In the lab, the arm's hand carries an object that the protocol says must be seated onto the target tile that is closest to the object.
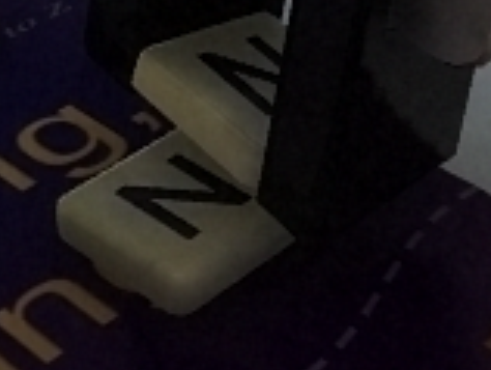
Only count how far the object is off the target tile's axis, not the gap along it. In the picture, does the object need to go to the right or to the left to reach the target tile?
It needs to go to the left.
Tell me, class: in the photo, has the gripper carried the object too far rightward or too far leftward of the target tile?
It has carried it too far rightward.
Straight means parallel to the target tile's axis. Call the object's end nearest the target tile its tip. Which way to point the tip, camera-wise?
Toward the camera.
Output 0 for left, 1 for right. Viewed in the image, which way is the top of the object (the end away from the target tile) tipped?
1
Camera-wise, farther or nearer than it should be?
Farther
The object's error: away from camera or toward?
Away from the camera.
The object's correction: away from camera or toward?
Toward the camera.
